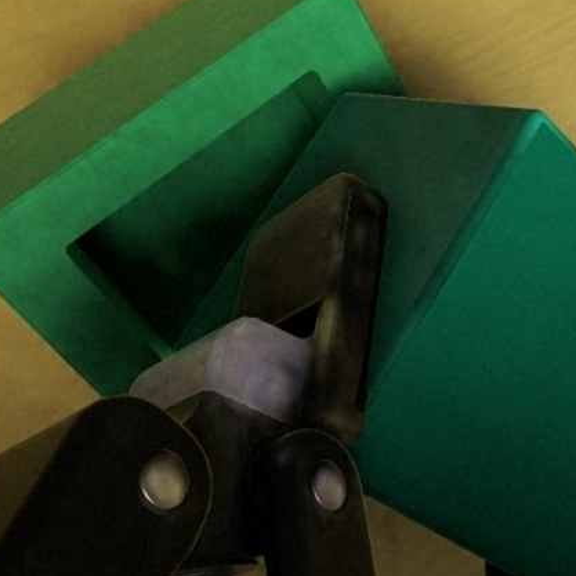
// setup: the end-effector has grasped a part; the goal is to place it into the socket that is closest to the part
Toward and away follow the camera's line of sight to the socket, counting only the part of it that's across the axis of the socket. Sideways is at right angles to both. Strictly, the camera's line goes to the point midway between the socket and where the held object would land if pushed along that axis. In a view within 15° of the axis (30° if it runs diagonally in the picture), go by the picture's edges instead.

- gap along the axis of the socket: 18.3 mm
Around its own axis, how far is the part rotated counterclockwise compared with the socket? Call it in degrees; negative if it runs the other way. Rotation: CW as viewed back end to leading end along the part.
16
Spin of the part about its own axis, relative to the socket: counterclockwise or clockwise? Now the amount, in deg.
counterclockwise, 16 degrees
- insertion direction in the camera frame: [-0.51, -0.32, 0.80]
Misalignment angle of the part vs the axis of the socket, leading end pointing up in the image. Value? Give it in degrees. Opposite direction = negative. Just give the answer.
-10
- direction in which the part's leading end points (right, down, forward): [-0.59, -0.15, 0.79]
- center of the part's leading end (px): (365, 292)
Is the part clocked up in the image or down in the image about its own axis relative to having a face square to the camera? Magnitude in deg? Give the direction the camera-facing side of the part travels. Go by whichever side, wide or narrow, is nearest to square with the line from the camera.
up, 10 degrees
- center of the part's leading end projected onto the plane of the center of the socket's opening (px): (323, 254)
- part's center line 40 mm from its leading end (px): (513, 356)
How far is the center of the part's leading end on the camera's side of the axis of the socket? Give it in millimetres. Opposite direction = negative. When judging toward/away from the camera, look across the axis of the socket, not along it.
-6.9
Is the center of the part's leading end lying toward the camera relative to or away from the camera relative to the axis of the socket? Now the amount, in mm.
away, 6.9 mm
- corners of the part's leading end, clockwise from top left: (342, 88), (520, 247), (385, 475), (165, 350)
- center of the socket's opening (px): (272, 262)
